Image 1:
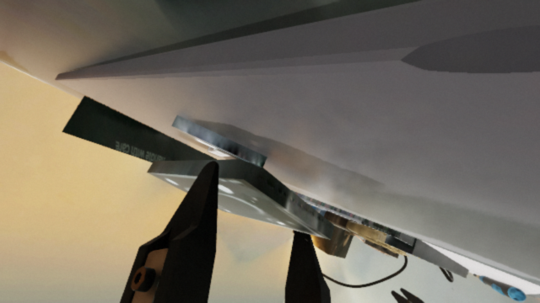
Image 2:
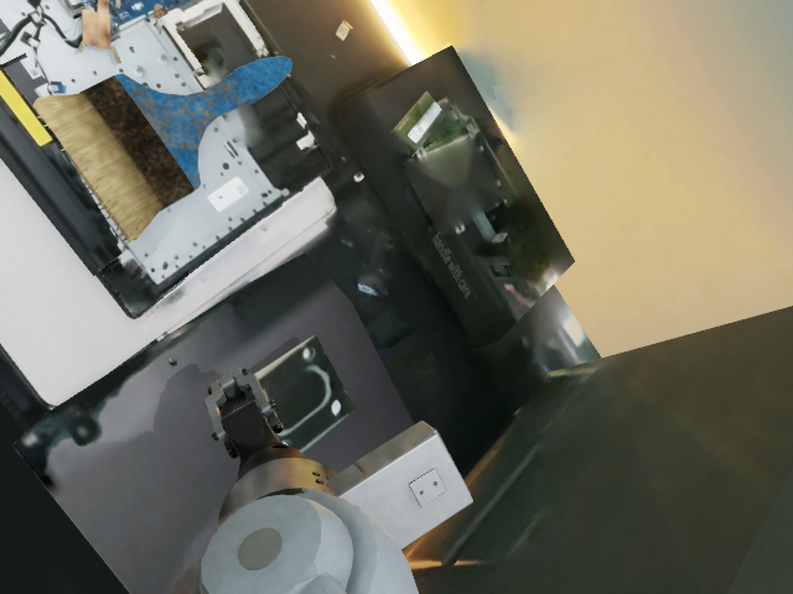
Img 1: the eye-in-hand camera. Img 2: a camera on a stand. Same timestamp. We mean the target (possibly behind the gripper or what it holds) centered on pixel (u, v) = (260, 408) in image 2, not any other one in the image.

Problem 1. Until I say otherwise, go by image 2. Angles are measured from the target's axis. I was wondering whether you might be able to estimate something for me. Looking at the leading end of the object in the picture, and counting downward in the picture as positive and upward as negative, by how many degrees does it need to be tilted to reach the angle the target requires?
+11°
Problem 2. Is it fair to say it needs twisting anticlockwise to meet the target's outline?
No
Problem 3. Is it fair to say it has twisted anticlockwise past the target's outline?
Yes
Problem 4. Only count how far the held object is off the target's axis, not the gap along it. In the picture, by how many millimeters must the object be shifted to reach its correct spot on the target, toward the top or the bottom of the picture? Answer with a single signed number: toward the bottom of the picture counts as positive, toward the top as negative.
-6.1 mm
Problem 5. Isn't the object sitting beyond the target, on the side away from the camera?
Yes
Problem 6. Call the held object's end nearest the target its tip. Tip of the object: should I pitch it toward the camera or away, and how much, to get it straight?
Toward, 8°
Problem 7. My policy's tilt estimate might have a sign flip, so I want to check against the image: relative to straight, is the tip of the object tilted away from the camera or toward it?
The tip is tilted away from the camera.
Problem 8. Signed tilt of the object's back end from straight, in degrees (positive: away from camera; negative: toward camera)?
-8°
